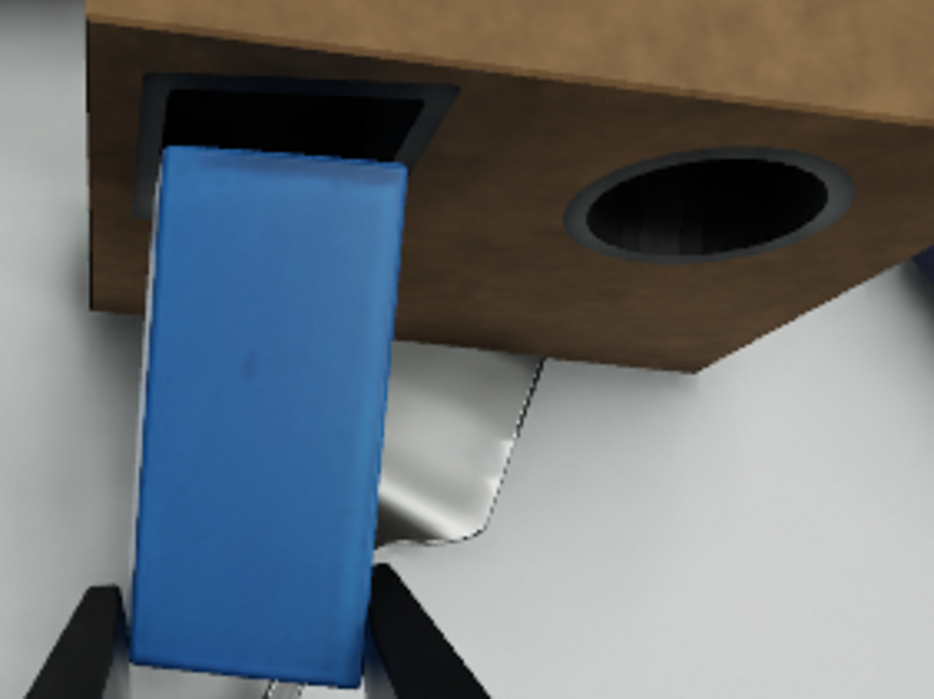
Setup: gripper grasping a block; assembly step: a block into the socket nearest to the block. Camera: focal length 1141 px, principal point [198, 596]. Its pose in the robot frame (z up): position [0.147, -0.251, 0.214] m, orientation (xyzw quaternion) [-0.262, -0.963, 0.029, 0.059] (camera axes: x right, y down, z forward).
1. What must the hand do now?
Swing the block's rear end 11 degrees nearer to the camera, pivoting on its leading end. Move the block 1 mm to the right and 3 mm further from the camera. Then push it straight in.

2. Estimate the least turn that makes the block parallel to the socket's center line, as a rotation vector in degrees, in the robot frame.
[9, -7, -1]

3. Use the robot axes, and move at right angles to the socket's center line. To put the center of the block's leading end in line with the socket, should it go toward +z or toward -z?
-z

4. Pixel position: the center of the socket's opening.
[274, 161]

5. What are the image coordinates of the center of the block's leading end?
[267, 182]

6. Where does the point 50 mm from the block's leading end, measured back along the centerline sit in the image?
[235, 560]

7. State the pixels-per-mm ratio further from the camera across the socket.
3.6

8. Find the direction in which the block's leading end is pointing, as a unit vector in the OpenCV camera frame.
[0.08, -0.99, -0.11]

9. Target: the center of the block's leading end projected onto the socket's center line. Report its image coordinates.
[271, 192]

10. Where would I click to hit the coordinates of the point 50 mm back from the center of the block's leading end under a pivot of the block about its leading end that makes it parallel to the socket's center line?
[239, 559]

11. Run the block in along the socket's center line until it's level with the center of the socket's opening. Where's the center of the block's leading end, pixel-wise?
[269, 150]
